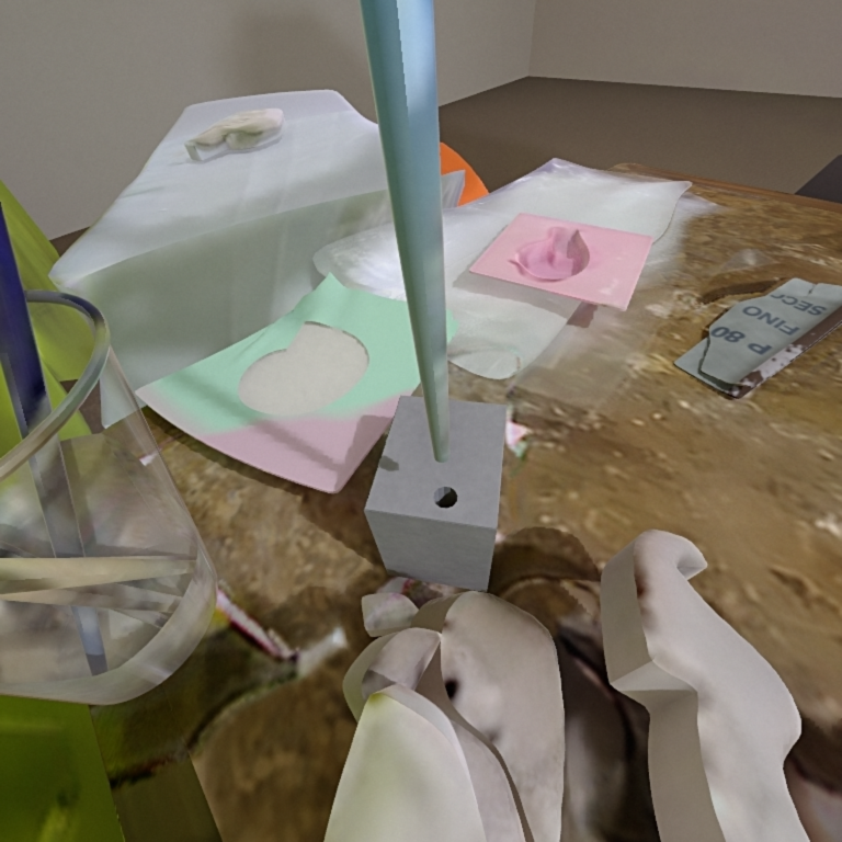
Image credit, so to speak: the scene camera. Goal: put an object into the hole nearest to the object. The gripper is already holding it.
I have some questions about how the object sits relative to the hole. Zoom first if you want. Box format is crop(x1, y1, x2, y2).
crop(360, 350, 540, 530)
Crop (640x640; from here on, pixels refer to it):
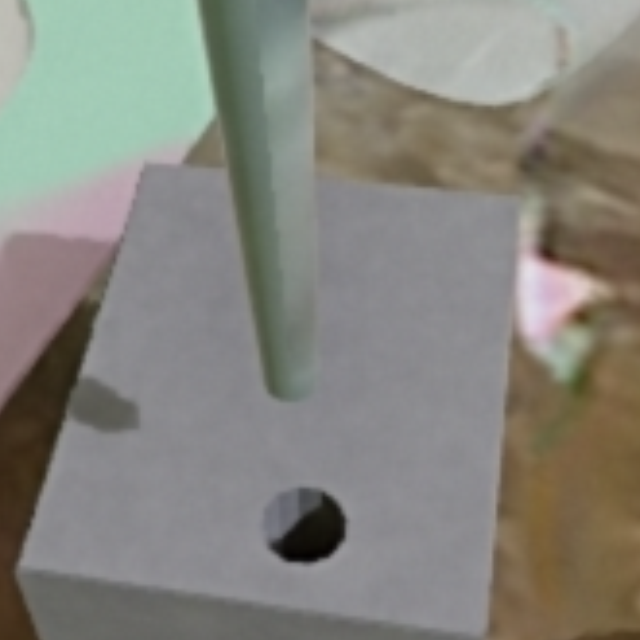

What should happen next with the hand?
Move the object 1 mm to the near side. Then slide it straight in.

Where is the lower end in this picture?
(291, 378)

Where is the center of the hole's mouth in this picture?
(303, 524)

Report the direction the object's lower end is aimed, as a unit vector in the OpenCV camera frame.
[0.09, 0.66, 0.75]

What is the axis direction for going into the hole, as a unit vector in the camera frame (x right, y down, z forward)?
[0.07, 0.65, 0.75]

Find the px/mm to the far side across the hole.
12.5

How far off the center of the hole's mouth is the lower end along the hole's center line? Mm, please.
17 mm
